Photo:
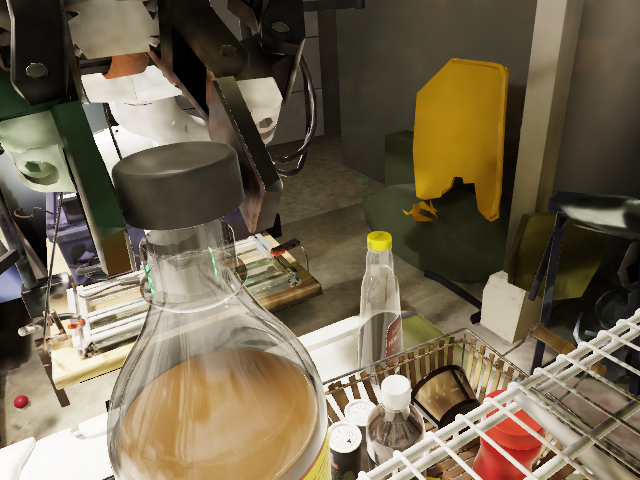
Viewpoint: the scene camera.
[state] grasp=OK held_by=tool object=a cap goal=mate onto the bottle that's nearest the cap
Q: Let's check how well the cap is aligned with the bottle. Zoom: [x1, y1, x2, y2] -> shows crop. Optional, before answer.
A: [80, 120, 310, 350]
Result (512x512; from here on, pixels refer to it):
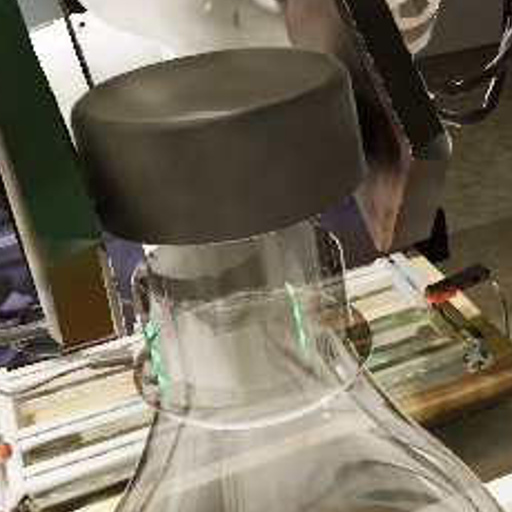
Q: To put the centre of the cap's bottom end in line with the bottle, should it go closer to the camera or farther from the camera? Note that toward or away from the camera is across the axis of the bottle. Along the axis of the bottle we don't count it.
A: Farther
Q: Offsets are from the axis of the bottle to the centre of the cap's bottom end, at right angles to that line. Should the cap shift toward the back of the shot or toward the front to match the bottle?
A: Toward the back
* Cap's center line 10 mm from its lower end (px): (216, 105)
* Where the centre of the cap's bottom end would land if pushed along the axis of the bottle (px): (249, 261)
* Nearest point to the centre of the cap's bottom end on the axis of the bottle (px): (219, 183)
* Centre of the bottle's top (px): (235, 254)
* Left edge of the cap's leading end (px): (95, 215)
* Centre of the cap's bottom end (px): (234, 189)
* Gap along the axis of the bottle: 0.0092 m
